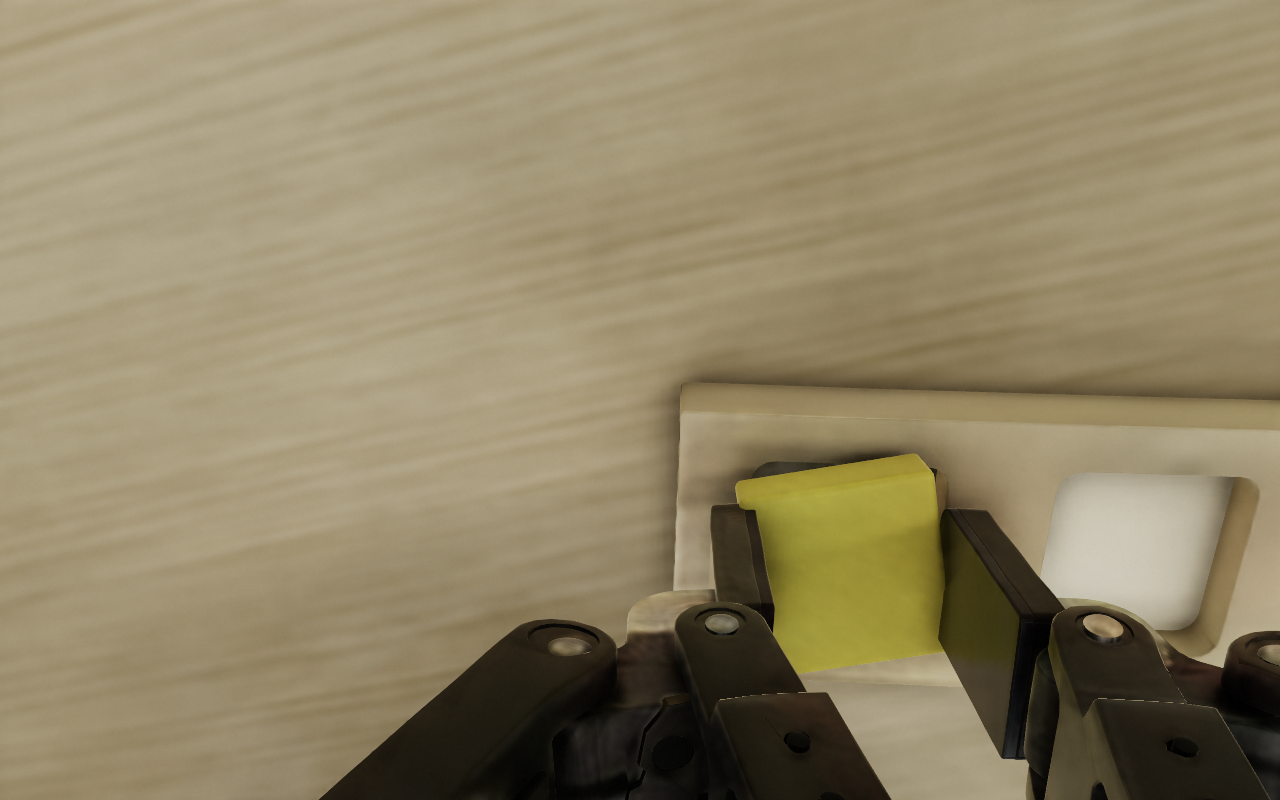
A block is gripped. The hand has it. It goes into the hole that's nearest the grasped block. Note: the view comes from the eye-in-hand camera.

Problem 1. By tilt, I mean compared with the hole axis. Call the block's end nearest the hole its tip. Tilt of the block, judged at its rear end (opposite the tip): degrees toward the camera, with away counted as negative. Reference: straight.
8.1°
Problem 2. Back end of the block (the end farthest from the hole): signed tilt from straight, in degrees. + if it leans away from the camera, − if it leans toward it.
-8.1°
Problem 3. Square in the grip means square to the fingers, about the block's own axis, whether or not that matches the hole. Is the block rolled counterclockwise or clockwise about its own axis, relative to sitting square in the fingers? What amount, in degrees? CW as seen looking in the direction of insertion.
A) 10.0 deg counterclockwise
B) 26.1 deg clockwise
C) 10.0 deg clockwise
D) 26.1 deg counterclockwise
A
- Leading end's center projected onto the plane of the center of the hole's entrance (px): (832, 534)
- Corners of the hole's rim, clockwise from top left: (751, 460), (952, 468), (924, 648), (738, 639)
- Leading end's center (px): (837, 552)
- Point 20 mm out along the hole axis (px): (858, 624)
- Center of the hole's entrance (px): (841, 557)
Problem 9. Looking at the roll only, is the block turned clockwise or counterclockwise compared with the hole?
Counterclockwise
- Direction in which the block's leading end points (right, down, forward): [0.01, -0.24, 0.97]
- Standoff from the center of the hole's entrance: 6.0 mm
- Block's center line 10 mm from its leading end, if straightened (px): (845, 585)
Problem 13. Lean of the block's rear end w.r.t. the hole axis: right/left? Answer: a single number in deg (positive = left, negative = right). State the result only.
-4.3
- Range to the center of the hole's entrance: 18.8 cm
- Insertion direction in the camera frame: [0.04, -0.39, 0.92]
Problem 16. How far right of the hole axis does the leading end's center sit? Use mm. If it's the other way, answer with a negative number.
-0.5
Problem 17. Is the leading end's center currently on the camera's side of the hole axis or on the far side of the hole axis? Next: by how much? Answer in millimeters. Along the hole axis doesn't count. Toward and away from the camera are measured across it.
Camera's side, 4.9 mm
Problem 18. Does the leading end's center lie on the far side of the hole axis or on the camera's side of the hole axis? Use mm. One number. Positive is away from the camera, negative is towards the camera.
-4.9
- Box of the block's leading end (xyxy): [733, 450, 937, 649]
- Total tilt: 9.1 deg
